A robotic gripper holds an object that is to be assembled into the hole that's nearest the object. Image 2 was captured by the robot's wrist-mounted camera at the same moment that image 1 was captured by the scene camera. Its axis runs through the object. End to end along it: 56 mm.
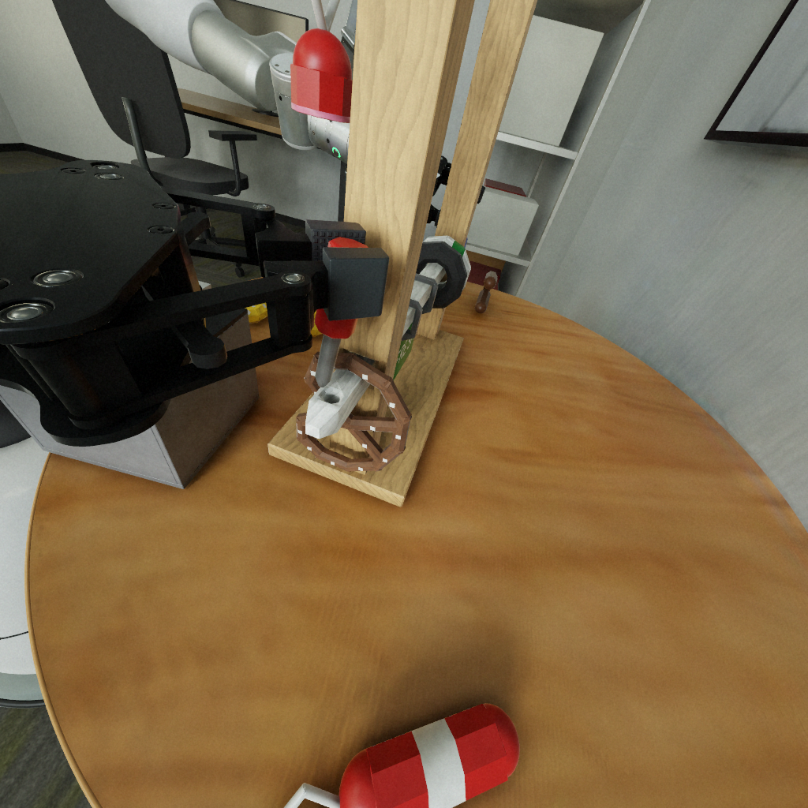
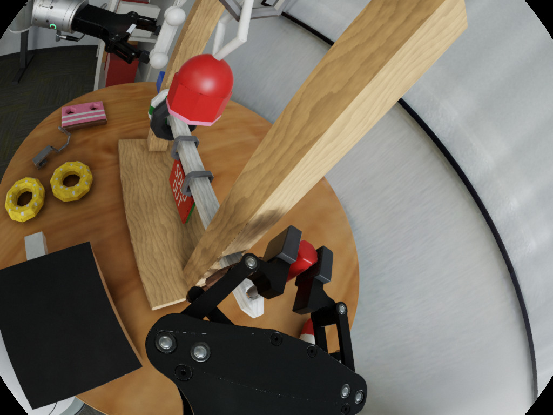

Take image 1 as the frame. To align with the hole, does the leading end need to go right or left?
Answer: Right
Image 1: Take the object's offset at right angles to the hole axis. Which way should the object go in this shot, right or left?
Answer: It should go right.
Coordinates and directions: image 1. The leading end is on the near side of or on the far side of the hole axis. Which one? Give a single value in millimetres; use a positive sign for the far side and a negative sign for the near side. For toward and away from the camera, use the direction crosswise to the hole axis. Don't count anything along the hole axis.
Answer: 1.6
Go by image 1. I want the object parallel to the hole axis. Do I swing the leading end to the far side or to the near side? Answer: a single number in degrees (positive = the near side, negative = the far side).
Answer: 0
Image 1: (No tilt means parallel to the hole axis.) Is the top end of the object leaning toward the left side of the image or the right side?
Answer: Right side
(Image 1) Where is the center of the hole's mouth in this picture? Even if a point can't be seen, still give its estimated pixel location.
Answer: (332, 395)
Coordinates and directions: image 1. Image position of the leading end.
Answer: (321, 385)
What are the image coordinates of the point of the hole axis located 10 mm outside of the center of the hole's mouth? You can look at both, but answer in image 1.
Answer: (333, 376)
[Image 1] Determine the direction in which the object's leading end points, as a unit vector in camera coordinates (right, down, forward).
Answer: [-0.32, 0.71, 0.62]
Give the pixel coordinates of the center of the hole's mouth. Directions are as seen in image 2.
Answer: (252, 292)
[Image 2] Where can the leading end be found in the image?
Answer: (249, 294)
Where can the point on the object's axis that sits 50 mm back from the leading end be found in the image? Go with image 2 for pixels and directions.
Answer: (300, 256)
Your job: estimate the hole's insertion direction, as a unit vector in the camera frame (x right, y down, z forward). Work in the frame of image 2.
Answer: [-0.52, 0.56, 0.64]
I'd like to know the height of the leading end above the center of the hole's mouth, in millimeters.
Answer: 3.5 mm
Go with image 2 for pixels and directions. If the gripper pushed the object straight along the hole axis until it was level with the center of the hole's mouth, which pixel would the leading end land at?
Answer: (246, 295)
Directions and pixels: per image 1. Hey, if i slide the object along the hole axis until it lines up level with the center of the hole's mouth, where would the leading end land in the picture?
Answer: (321, 392)
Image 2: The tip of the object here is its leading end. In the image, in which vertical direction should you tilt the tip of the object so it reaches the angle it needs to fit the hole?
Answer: Up
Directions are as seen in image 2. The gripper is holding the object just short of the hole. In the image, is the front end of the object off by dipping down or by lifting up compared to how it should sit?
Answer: down
